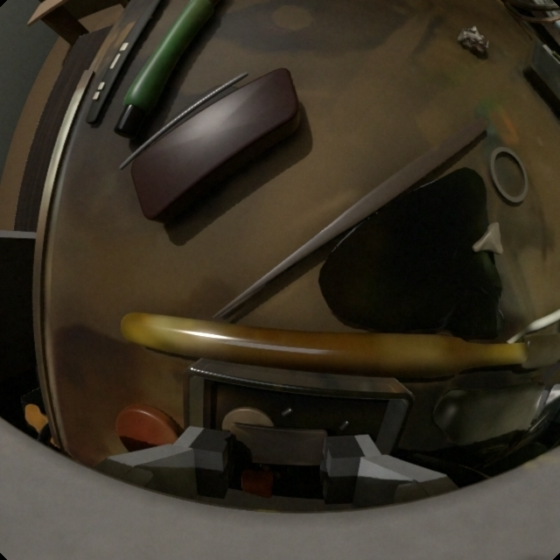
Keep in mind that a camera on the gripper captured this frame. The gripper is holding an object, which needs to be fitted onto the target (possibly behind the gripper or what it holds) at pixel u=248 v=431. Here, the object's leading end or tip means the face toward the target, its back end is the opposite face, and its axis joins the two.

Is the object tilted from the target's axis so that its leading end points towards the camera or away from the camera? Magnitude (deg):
Away, 1°
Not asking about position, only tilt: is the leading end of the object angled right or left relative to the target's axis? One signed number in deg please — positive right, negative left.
-1
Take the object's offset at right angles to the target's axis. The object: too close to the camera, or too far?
Too close
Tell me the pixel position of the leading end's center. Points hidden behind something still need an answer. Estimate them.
[278, 443]
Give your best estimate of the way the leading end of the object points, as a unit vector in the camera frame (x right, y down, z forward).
[0.03, -0.07, 1.00]
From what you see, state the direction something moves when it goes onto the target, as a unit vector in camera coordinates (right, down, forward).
[0.06, -0.08, 1.00]
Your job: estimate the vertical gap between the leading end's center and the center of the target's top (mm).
10 mm
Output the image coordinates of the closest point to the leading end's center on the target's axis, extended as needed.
[243, 447]
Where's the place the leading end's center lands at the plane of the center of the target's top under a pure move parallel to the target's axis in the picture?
[280, 427]
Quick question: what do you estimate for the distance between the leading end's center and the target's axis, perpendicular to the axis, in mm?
12 mm
